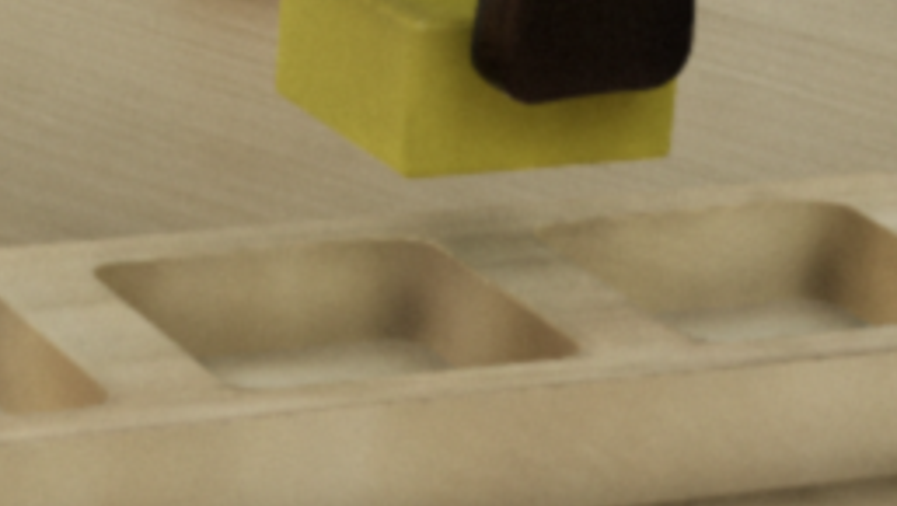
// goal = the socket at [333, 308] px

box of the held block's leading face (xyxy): [270, 75, 673, 183]
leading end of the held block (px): (469, 127)
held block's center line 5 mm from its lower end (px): (473, 81)
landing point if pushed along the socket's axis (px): (460, 247)

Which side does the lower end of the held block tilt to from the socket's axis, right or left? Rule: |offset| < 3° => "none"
none

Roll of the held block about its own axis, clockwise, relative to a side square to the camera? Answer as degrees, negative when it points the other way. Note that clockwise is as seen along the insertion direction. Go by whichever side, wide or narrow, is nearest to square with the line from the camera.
-28

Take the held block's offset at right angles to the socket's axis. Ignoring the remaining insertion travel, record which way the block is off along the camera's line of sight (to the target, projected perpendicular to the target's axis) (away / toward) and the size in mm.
Away, 22.6 mm

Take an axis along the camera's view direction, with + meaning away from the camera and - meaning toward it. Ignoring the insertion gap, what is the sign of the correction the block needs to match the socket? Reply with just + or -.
-
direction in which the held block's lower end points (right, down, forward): [-0.06, 0.94, 0.34]
